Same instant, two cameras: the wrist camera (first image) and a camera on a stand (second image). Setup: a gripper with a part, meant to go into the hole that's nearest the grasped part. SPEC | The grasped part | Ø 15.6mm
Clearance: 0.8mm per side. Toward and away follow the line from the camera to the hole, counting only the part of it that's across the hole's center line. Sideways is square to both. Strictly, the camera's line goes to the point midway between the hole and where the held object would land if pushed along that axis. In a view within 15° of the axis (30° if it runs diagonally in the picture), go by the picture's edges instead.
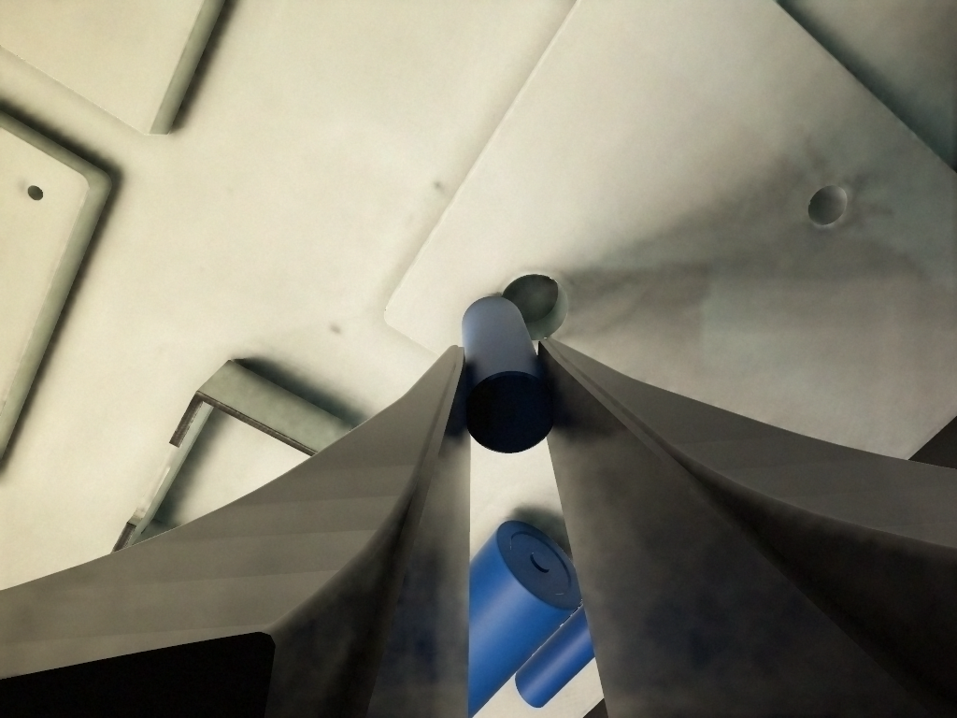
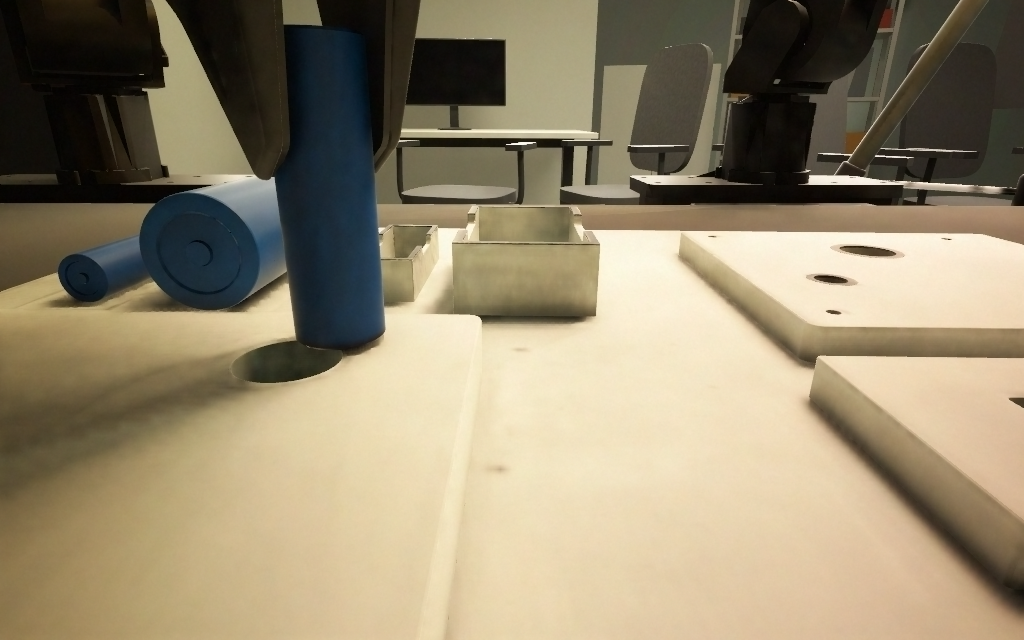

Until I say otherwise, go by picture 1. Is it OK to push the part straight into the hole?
Not yet. Shift the part 11 mm right and 1 mm to the near side. Then guide it straight in.
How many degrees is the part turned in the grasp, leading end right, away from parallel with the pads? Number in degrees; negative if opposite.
-0.5
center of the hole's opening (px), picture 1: (533, 308)
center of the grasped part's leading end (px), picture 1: (492, 325)
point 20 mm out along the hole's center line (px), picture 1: (544, 335)
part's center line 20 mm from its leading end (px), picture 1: (498, 353)
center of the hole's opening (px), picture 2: (288, 359)
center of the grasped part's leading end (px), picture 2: (341, 333)
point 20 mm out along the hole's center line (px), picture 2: (272, 240)
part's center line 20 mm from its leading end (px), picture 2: (330, 223)
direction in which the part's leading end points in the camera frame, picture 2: [-0.01, 0.93, 0.36]
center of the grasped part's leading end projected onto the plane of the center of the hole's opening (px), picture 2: (342, 339)
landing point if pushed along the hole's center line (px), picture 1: (492, 324)
